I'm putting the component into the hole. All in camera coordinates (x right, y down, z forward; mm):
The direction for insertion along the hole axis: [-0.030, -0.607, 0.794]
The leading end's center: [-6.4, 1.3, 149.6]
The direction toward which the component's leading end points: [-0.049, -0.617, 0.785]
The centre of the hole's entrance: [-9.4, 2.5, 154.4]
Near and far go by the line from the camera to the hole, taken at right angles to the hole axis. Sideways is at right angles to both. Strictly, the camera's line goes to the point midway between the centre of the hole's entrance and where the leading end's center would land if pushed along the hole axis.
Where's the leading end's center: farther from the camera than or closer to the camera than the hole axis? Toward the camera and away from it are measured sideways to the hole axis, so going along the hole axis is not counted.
Closer
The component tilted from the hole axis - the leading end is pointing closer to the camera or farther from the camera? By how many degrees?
Closer, 1°
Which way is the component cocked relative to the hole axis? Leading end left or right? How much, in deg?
Left, 1°
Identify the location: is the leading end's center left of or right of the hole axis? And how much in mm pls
Right, 2.7 mm
